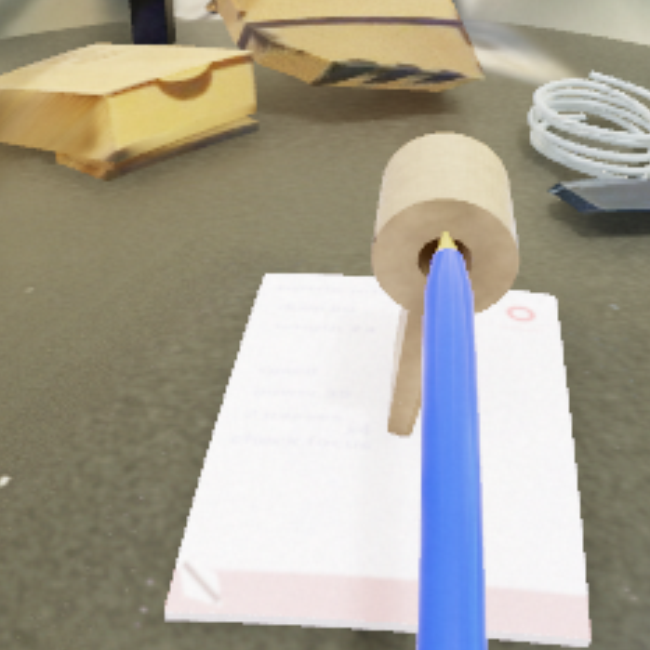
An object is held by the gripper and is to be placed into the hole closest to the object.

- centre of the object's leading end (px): (445, 233)
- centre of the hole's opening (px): (445, 261)
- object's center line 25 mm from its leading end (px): (447, 303)
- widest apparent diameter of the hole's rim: 56 px
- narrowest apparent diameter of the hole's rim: 46 px
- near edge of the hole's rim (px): (445, 237)
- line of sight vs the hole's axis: 27 degrees
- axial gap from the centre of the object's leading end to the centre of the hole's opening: 0.3 mm
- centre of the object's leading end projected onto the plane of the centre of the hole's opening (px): (445, 232)
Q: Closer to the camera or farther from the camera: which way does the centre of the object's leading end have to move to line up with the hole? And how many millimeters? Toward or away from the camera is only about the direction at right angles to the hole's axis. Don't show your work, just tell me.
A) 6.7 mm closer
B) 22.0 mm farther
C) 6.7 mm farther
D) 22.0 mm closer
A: C
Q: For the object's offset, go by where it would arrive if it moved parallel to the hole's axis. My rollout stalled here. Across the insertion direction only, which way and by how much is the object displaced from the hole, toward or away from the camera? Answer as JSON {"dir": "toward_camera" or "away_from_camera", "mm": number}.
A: {"dir": "toward_camera", "mm": 6.7}
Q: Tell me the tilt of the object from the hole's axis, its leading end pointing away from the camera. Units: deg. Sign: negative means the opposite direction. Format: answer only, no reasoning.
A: -6
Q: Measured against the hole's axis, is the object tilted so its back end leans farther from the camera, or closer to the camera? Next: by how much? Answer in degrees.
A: 6 degrees farther
